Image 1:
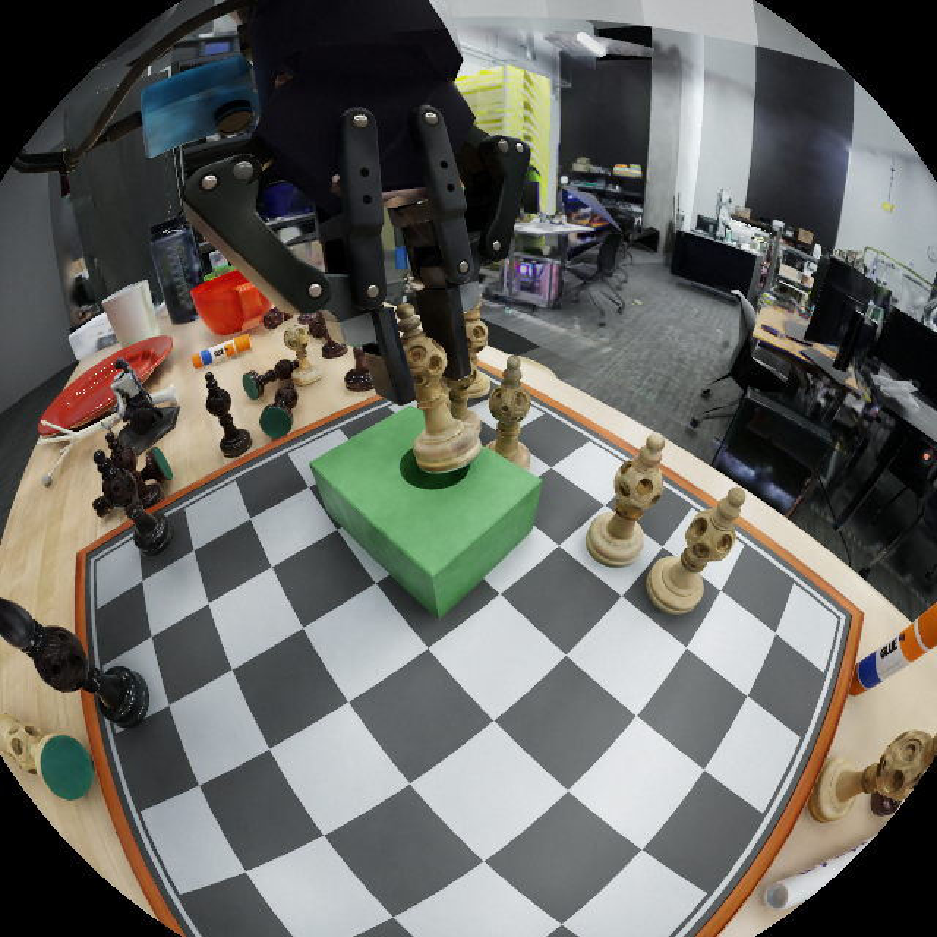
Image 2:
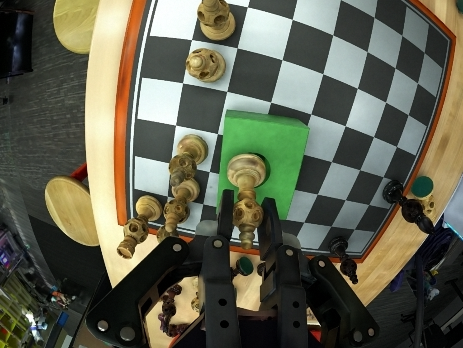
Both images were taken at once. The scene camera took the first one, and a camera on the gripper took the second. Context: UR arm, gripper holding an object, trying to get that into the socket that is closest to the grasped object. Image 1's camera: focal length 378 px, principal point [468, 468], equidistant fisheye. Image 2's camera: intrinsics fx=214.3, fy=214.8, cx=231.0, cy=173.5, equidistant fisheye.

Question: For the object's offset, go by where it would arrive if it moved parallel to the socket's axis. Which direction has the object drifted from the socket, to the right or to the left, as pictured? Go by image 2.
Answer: It has drifted to the left.
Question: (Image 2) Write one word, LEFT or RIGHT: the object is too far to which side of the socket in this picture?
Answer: LEFT
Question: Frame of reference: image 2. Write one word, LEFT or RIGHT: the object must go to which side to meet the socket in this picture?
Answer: RIGHT
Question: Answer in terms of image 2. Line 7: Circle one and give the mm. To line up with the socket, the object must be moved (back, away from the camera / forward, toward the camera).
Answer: Back, away from the camera, 6.4 mm
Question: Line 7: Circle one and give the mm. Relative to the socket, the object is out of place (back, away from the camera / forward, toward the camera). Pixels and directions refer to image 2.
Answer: Forward, toward the camera, 6.4 mm
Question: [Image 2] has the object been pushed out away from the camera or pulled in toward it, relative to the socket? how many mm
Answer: pulled in toward the camera, 6.4 mm
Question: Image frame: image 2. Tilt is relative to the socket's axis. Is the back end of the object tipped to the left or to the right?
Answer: left
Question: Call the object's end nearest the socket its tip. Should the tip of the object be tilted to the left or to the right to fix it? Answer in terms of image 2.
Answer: The tip should be tilted to the left.
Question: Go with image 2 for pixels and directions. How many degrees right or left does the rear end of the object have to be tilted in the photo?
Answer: 4° right.
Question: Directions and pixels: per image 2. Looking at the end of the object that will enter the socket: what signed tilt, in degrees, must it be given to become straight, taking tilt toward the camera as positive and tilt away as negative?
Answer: -19°
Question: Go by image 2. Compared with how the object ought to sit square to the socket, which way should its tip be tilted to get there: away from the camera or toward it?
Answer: Away from the camera
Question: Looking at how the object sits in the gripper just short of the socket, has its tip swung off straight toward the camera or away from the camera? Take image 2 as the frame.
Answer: Its tip has swung 19° toward the camera.
